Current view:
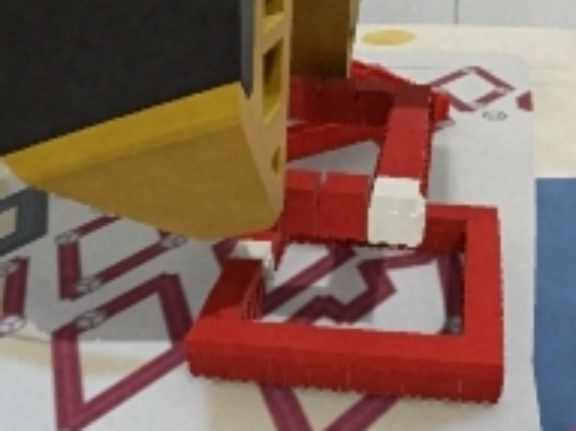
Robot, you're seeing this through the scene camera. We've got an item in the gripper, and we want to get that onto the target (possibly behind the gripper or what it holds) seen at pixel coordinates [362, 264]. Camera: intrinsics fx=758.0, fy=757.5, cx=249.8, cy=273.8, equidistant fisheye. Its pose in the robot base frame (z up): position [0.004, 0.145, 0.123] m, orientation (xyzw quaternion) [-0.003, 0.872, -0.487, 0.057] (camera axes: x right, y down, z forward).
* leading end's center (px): (280, 158)
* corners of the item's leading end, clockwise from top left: (187, 102), (440, 119), (421, 248), (78, 213)
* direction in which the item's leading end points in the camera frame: [0.04, 0.84, 0.54]
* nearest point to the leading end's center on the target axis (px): (359, 179)
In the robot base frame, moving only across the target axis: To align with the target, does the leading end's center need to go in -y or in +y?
+y
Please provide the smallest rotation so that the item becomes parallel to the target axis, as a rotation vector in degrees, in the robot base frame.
[1, 3, 0]
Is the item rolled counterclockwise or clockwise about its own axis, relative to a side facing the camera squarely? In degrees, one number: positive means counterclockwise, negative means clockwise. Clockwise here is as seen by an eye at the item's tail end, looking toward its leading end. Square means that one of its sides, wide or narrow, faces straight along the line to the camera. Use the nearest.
-14
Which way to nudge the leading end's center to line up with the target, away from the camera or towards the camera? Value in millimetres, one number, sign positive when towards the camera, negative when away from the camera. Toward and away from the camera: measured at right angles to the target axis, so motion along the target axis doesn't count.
11.6
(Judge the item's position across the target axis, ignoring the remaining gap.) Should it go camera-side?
Yes.
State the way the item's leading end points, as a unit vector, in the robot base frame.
[0.05, -0.02, -1.00]
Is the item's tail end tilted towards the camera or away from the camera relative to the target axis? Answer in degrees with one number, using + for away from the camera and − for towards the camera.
-1
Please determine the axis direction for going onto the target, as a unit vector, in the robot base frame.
[0.00, 0.00, -1.00]
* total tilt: 3°
